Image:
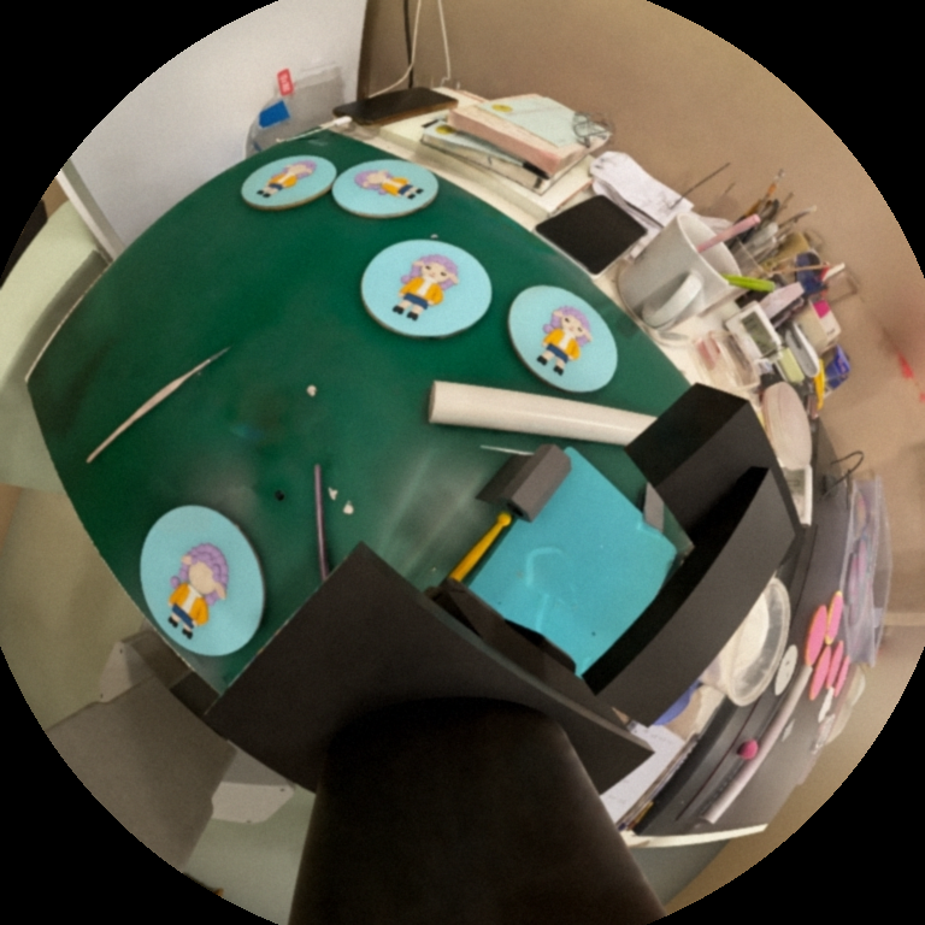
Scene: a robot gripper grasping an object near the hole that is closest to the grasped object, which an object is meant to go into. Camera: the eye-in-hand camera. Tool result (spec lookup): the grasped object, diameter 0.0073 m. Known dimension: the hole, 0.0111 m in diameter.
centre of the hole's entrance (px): (515, 509)
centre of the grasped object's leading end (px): (508, 512)
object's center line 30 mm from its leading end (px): (469, 559)
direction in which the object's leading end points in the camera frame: [0.64, -0.72, 0.27]
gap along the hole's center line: 5 mm
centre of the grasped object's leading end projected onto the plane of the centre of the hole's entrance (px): (514, 505)
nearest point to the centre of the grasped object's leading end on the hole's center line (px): (509, 516)
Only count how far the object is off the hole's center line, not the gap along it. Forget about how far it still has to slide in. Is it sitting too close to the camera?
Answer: Yes
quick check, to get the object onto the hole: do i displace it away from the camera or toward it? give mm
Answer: away from the camera, 4 mm
